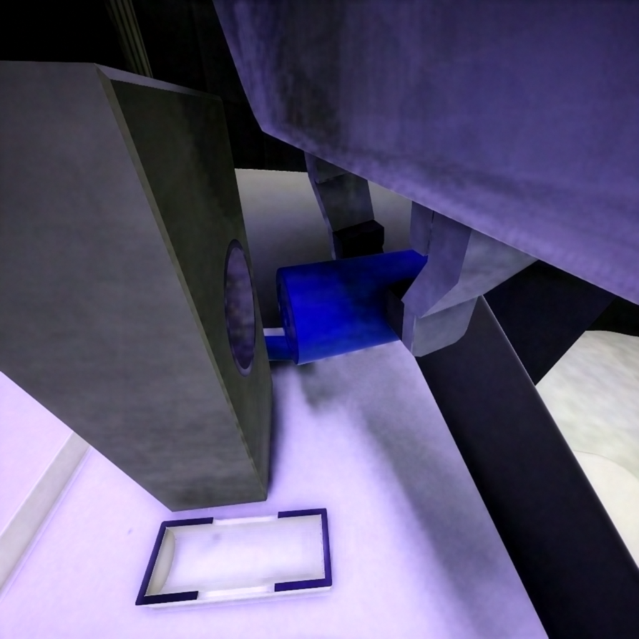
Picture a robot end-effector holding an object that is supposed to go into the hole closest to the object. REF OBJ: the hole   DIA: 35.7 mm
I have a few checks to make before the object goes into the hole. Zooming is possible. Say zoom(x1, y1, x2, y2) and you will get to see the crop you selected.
zoom(160, 170, 460, 470)
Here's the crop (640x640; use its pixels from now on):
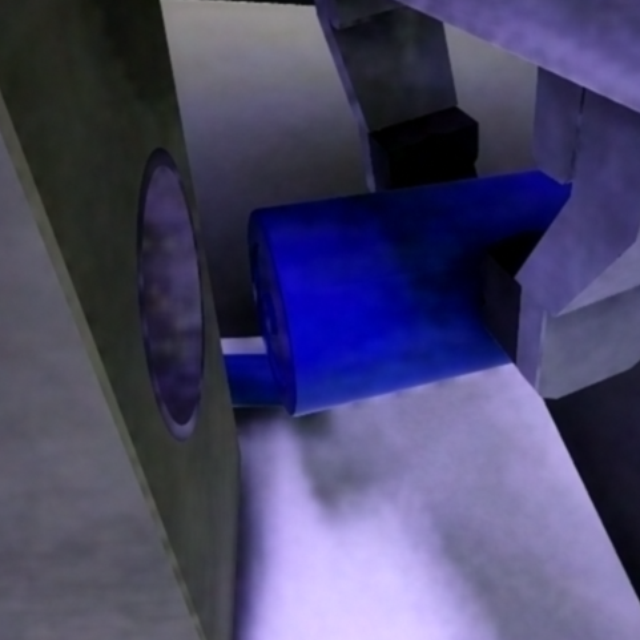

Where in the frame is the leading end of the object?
[266, 315]

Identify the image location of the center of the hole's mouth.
[178, 297]

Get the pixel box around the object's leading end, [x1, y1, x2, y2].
[244, 210, 292, 418]

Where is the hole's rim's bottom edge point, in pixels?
[187, 423]

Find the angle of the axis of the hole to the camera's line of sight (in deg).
78 degrees

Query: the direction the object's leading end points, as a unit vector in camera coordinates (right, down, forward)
[-0.95, 0.19, -0.25]

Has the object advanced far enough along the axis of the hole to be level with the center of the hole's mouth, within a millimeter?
no

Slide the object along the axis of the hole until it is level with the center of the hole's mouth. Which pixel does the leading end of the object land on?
[192, 320]

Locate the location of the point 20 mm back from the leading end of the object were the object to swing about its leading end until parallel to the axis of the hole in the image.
[389, 308]

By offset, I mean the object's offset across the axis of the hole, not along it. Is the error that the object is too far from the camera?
Yes

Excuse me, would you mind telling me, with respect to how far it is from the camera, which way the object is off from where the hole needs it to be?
Too far from the camera

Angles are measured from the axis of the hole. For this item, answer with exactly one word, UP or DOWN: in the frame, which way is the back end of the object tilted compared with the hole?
UP

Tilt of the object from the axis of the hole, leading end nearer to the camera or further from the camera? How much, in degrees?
nearer, 10 degrees

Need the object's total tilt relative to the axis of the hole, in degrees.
13 degrees
